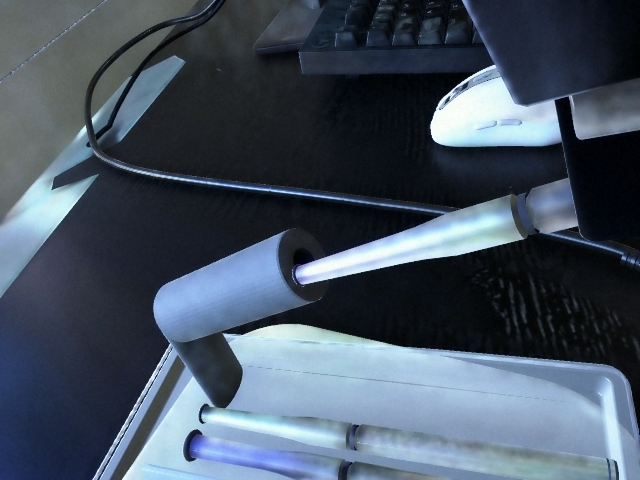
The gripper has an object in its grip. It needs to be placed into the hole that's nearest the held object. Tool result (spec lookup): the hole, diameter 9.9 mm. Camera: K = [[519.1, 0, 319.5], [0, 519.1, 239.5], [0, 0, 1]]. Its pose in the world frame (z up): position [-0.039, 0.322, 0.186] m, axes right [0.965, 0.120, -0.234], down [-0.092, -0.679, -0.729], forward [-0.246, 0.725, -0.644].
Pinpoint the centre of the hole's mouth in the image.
(305, 264)
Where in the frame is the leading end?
(299, 275)
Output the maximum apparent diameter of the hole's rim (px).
35
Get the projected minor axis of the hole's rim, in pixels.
22
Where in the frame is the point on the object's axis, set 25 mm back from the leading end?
(378, 254)
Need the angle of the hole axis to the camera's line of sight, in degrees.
51
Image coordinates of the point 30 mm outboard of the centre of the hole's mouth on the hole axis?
(392, 231)
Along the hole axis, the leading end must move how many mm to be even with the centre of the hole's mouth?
4.0 mm
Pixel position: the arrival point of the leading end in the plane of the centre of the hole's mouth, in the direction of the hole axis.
(288, 279)
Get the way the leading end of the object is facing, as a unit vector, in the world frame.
[-0.92, 0.16, -0.36]
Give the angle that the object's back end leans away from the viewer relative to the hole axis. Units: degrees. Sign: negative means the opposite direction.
1
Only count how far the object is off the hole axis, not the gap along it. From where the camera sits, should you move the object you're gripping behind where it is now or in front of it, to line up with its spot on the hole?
Behind
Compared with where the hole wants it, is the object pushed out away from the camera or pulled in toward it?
Pulled in
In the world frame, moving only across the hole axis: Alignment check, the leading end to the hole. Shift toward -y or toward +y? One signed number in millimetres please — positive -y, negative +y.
-8.5
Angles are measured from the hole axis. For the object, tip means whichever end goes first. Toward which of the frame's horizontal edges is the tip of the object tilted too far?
Toward the top edge
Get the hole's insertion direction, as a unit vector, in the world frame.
[-0.90, 0.13, -0.42]
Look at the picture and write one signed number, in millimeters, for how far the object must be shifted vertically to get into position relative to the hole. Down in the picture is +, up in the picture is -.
-2.3 mm
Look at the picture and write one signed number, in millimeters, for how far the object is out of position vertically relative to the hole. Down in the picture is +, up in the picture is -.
+2.3 mm
